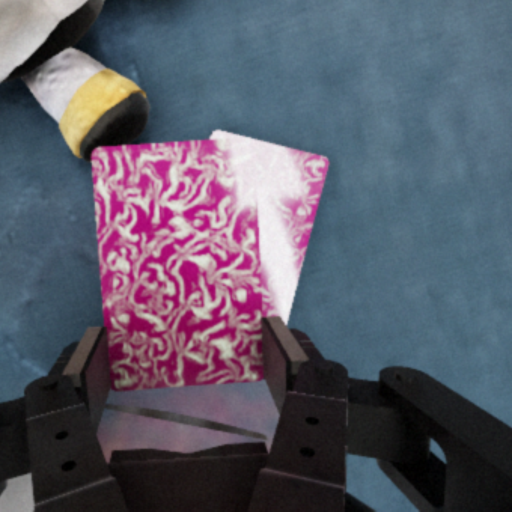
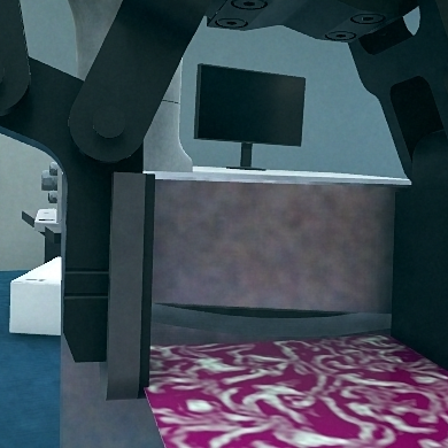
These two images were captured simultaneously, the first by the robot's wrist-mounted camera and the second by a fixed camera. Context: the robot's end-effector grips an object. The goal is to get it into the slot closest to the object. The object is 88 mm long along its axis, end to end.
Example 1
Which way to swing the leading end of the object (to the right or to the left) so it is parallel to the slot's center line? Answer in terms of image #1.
left
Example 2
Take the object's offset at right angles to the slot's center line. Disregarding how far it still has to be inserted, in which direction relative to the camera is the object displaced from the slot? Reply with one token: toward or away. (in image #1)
away
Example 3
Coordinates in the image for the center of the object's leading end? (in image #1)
(187, 386)
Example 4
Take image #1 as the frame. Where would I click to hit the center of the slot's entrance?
(182, 418)
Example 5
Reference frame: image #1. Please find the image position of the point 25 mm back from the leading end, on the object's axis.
(183, 319)
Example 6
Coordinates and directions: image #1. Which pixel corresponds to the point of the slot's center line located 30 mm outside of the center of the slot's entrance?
(198, 340)
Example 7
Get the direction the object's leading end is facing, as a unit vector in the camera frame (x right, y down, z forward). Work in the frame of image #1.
[0.06, 0.99, 0.08]
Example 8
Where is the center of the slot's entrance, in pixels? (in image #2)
(262, 322)
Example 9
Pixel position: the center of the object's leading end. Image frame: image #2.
(265, 341)
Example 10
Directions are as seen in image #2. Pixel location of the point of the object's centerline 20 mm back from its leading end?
(300, 373)
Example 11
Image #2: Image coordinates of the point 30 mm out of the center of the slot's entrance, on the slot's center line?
(268, 364)
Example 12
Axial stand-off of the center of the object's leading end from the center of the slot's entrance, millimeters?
12.2 mm
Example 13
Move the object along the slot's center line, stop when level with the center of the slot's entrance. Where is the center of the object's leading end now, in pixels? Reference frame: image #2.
(263, 325)
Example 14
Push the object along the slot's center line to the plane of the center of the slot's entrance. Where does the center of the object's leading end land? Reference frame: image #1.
(181, 417)
